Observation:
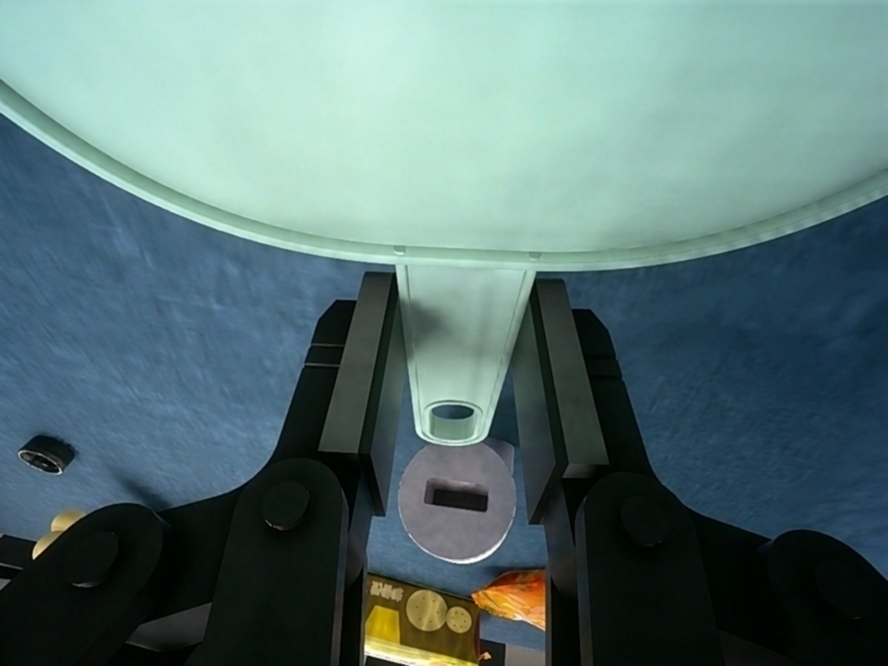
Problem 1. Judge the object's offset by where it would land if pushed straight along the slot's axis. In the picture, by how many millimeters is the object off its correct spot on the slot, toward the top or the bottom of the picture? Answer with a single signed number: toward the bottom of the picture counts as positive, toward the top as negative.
-12.6 mm
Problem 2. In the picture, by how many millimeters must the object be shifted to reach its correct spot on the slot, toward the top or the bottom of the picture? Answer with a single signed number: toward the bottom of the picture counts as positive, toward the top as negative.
+12.6 mm
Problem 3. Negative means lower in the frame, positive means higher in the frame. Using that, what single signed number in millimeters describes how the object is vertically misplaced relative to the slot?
+12.6 mm
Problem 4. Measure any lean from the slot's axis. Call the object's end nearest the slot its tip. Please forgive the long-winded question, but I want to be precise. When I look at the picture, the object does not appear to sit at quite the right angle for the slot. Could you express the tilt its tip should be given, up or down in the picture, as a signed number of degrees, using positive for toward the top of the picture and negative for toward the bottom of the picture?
+7°
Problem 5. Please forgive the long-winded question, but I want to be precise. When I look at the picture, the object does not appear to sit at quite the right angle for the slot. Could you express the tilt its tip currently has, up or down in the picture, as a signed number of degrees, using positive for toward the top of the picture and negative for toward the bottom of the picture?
-7°
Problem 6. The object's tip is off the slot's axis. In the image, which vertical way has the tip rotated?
Down
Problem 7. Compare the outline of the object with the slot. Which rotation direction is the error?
Counterclockwise
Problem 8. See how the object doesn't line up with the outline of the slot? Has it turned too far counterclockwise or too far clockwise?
counterclockwise
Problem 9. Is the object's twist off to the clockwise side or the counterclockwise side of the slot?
counterclockwise
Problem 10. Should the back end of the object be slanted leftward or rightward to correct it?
It should be slanted leftward.
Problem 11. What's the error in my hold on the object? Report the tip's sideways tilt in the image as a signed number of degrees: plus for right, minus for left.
-6°
